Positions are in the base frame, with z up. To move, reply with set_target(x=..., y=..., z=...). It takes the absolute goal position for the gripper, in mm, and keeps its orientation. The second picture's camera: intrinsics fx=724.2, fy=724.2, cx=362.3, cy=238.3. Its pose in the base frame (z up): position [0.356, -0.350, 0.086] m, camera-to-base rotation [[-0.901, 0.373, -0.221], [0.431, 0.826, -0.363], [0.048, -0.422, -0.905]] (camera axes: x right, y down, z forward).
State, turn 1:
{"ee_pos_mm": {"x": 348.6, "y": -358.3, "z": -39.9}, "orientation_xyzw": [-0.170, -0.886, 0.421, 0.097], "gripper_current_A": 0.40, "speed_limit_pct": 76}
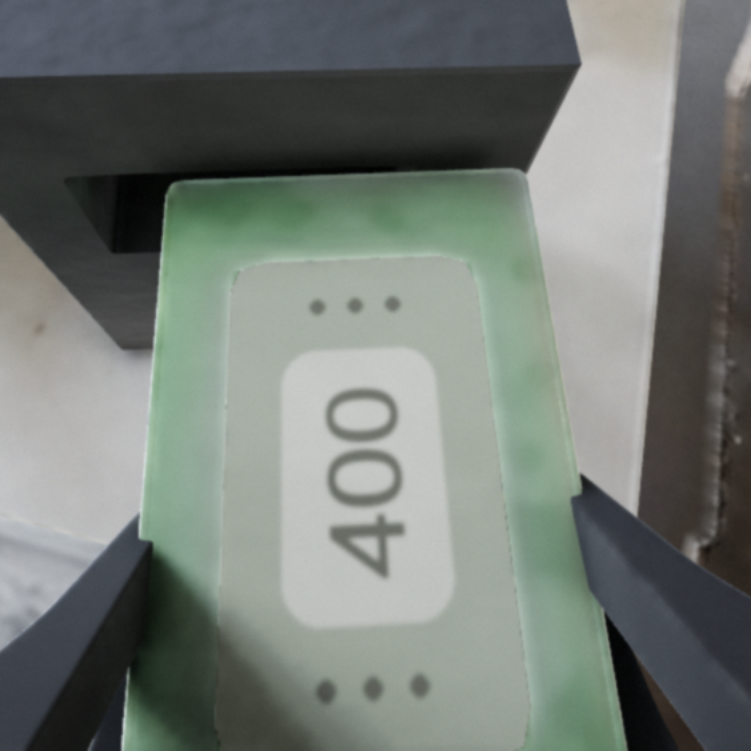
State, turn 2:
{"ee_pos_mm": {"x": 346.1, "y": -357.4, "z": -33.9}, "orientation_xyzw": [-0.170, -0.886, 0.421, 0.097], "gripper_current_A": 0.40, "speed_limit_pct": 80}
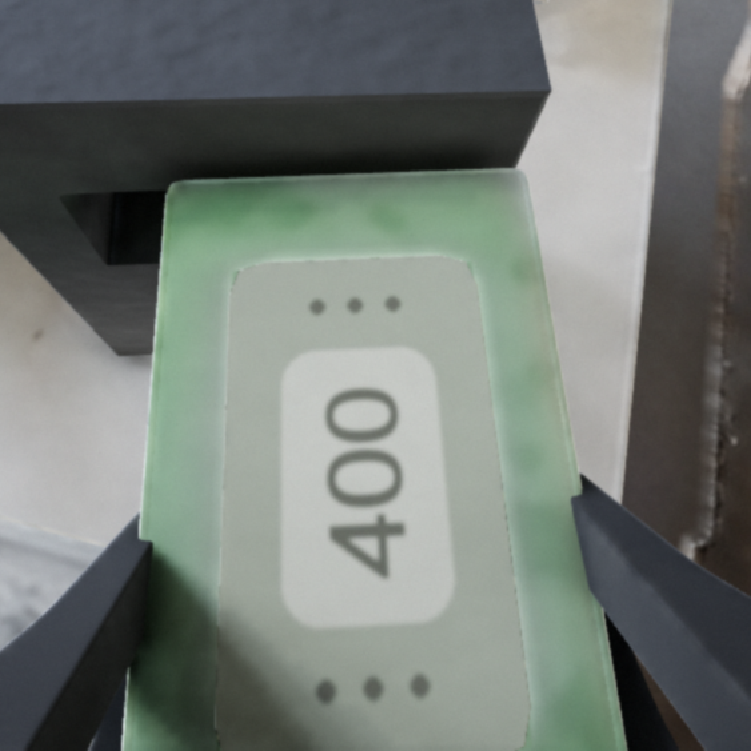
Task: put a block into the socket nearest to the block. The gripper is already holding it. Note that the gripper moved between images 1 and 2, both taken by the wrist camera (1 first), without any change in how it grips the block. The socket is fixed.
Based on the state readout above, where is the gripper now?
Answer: {"x": 346.1, "y": -357.4, "z": -33.9}
